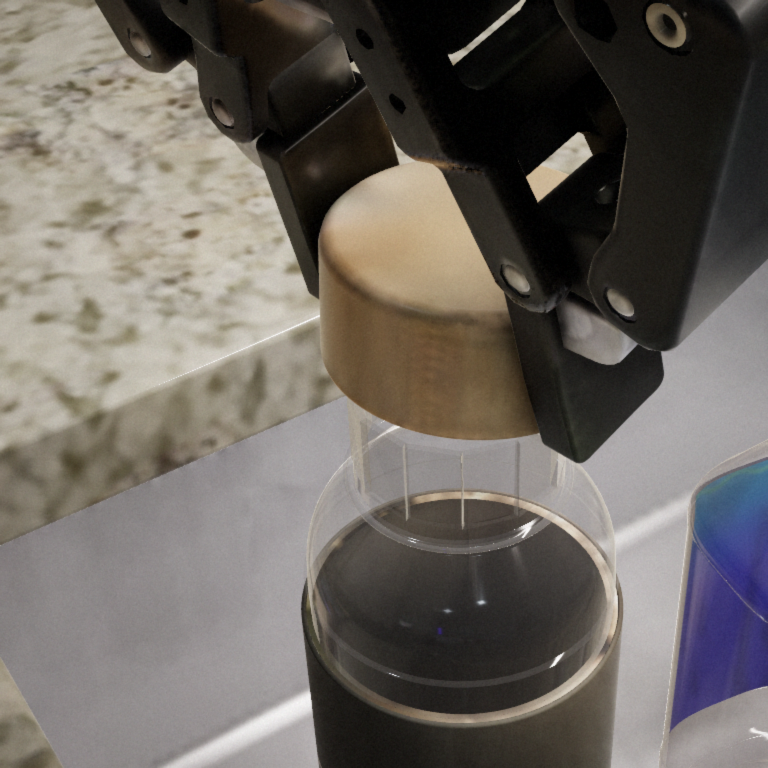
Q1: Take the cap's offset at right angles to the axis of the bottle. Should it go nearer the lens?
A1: No
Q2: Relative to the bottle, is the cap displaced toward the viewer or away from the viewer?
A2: Toward the viewer
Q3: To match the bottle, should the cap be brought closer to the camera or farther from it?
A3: Farther
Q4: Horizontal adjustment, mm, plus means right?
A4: -2.7 mm
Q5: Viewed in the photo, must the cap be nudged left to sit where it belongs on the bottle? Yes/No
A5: Yes
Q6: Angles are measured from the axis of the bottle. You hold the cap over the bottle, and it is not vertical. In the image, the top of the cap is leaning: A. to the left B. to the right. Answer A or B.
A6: B
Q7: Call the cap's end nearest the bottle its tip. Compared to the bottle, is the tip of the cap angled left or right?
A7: Left.
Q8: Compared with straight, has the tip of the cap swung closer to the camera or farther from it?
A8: closer
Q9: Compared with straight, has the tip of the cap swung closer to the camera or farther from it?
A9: closer
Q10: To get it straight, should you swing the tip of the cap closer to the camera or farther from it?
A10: farther
